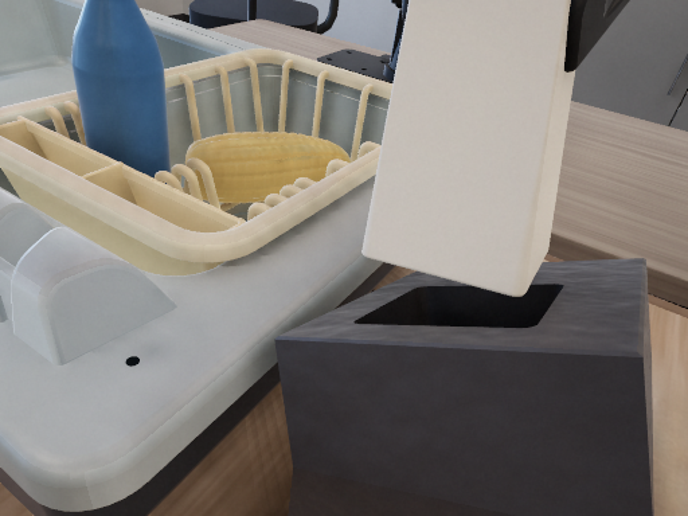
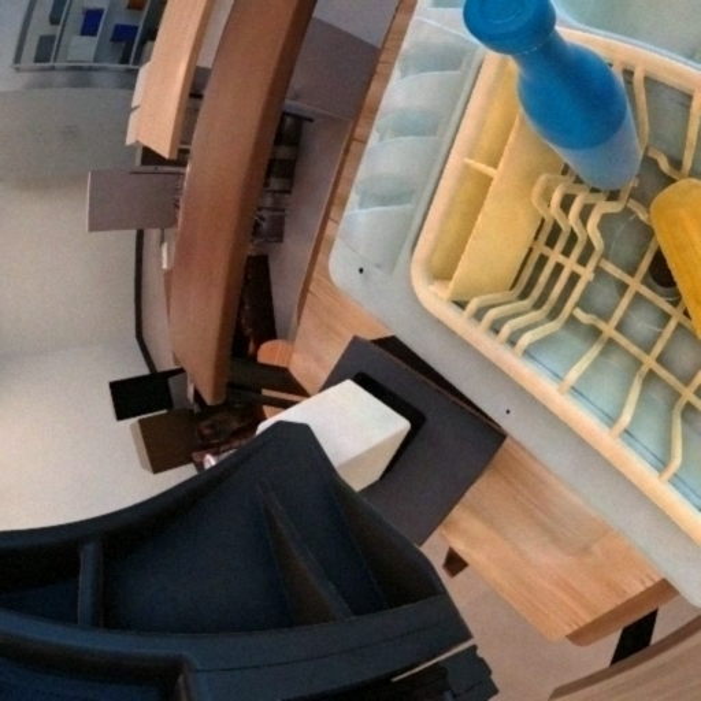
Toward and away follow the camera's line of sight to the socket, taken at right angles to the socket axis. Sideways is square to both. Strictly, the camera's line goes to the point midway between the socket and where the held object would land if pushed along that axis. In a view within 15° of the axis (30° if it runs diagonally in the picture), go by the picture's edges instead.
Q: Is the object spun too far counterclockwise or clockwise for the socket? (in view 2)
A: Counterclockwise
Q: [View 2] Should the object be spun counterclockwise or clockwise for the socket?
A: Clockwise
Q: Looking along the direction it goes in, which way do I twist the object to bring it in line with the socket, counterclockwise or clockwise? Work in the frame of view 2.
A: Twist it 2° clockwise.
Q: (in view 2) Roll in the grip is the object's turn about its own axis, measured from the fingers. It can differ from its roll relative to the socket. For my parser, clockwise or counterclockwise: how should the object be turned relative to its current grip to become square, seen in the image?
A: clockwise
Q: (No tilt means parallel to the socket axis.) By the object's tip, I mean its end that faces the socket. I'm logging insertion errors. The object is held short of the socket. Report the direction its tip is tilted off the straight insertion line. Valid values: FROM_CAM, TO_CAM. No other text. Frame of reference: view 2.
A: TO_CAM
